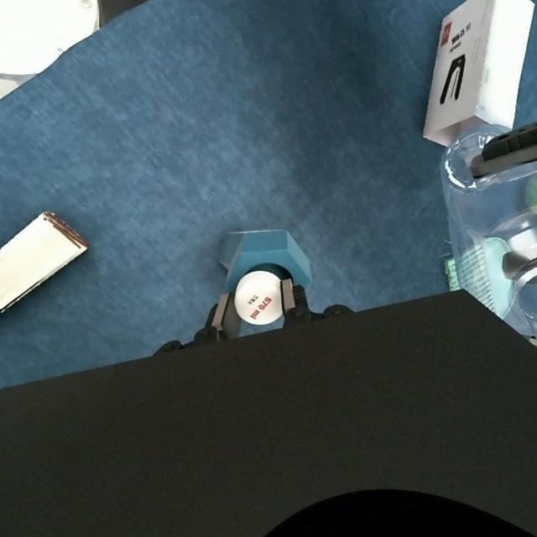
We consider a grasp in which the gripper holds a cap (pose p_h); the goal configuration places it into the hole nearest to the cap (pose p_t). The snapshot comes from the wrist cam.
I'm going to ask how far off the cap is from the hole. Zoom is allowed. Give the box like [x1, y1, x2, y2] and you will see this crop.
[200, 230, 320, 350]
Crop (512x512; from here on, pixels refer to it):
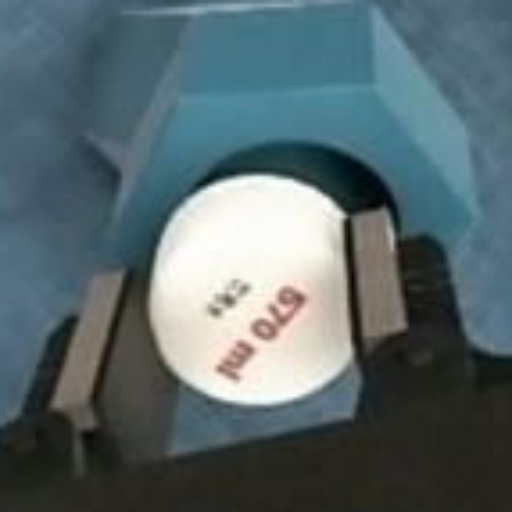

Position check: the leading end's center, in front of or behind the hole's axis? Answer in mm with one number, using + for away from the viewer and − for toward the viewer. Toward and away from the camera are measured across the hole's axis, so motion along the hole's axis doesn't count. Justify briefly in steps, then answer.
Leading end at (260, 263), hole at (291, 231)
Gap along the axis ≈ 3.0 mm
Pushed straight in, it lands at (261, 251)
Its miss has a component of 21.9 px away from the viewer
Scale that way ≈ 4.92 px/mm
Offset = 21.9 / 4.92 = 4.5 mm
Answer: +4.5

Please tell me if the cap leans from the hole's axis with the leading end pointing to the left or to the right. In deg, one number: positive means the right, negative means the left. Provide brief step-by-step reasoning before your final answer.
Leading end at (260, 263)
10 mm back along its center line: (258, 297)
If it were straight, that would be at (257, 304)
The difference has a component of 0.3 px to the right
At about 6.53 px/mm, that's 0.3 / 6.53 = 0.0 mm
Its tail end leans asin(0.0 / 10) = 0° that way
Answer: 0

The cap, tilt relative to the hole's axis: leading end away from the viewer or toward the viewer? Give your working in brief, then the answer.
Leading end at (260, 263)
10 mm back along its center line: (258, 297)
If it were straight, that would be at (257, 304)
The difference has a component of 6.8 px toward the viewer
At about 5.0 px/mm, that's 6.8 / 5.0 = 1.4 mm
Its tail end leans asin(1.4 / 10) = 8° that way, so its leading end points away from the viewer
Answer: away
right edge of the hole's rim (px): (401, 237)
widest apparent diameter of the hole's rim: 218 px
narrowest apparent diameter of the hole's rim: 172 px
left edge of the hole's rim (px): (182, 225)
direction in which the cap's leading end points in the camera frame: [0.01, -0.45, 0.89]
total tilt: 8°
